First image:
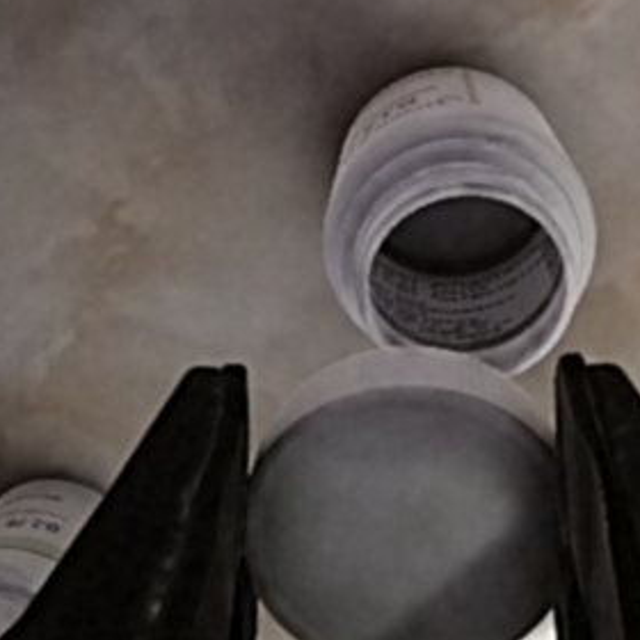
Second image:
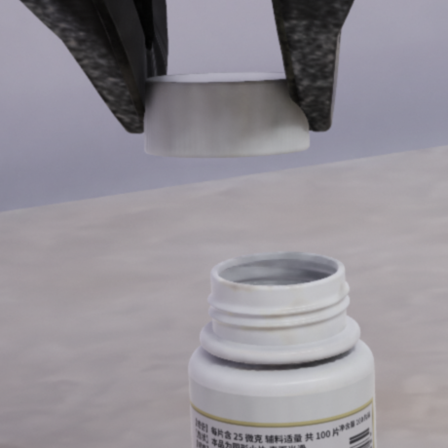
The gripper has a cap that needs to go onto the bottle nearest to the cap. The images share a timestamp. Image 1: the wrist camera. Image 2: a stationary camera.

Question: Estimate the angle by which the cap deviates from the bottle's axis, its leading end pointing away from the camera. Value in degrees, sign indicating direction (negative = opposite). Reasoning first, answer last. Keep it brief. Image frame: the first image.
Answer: Leading end at (409, 487)
10 mm back along its center line: (409, 528)
If it were straight, that would be at (409, 541)
The difference has a component of 11.9 px closer to the camera
At about 9.51 px/mm, that's 11.9 / 9.51 = 1.3 mm
Its tail end leans asin(1.3 / 10) = 7° that way, so its leading end points farther from the camera
Final answer: 7
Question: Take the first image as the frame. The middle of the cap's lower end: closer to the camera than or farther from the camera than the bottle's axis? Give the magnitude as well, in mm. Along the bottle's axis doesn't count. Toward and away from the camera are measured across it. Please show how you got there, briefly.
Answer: The first image: leading end at (409, 487), bottle at (467, 289)
The second image: leading end at (226, 149), bottle at (277, 268)
Let g be the gap along the axis, d the offset away from the first image's camera, and s the offset to the right in the first image
s ≈ -7.1 mm
In the first image it looks 18.4 mm out along the axis: 0.33 g + 0.94 d + 0.08 s = 18.4
In the second image it looks 21.0 mm out along the axis: 0.96 g - 0.27 d - 0.02 s = 21.0
Solving: g = 24.9 mm, d = 11.4 mm
Final answer: 11.4 mm farther
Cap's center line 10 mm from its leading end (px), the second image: (225, 92)
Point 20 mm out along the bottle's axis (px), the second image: (273, 160)
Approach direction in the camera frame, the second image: [0.04, 0.97, 0.25]
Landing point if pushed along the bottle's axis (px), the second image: (232, 286)
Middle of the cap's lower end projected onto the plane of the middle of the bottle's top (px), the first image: (409, 385)
